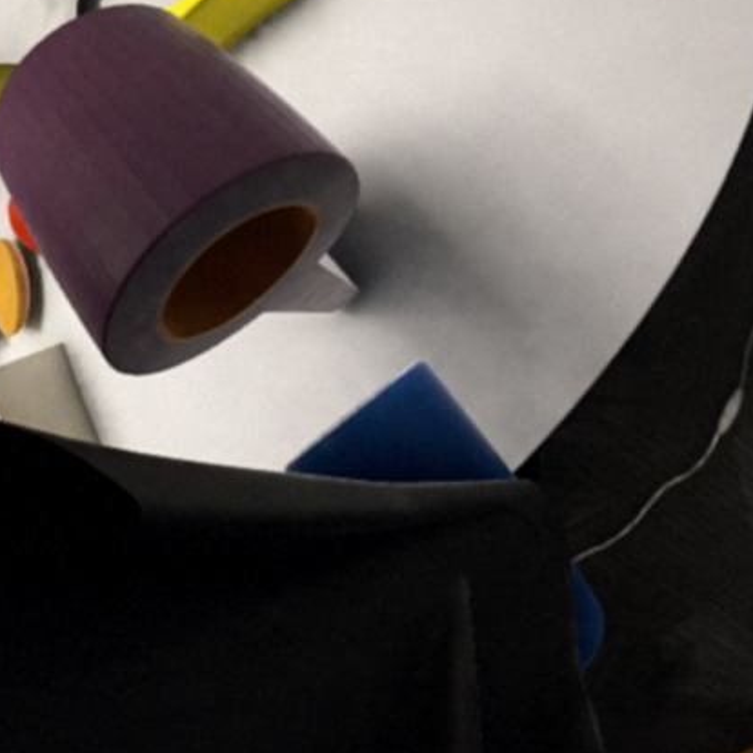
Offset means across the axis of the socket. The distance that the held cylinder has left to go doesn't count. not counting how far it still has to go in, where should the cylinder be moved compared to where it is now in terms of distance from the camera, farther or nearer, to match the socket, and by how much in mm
nearer, 3 mm
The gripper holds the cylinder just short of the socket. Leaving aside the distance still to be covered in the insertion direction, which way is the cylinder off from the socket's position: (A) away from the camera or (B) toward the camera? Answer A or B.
A
